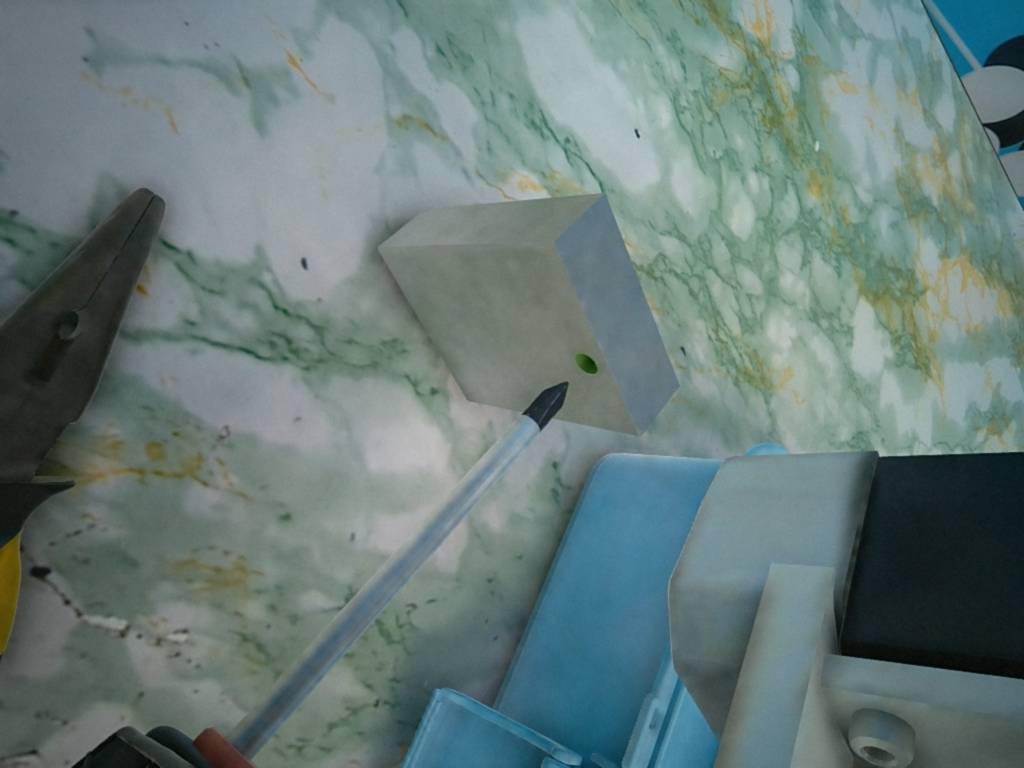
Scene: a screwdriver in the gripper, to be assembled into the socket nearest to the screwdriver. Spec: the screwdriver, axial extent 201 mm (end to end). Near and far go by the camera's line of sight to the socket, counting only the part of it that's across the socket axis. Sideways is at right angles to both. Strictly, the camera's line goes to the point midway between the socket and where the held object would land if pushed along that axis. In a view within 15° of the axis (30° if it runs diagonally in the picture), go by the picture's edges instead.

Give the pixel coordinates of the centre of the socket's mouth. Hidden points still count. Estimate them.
[586, 363]
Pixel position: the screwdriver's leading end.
[567, 382]
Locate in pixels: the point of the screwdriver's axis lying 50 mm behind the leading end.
[428, 537]
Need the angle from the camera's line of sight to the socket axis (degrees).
57°
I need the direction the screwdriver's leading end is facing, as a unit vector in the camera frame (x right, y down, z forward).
[0.61, -0.63, 0.48]
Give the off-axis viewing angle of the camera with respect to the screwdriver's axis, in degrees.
58°
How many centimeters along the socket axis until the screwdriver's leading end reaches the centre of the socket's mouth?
1.2 cm
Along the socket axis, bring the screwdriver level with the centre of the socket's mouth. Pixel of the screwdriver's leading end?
[595, 350]
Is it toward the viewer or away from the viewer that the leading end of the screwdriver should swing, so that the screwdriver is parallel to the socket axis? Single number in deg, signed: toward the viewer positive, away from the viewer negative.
1
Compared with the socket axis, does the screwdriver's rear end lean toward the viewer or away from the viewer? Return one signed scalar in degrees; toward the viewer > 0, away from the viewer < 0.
1
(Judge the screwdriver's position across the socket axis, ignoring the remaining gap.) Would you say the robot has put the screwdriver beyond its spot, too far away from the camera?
No
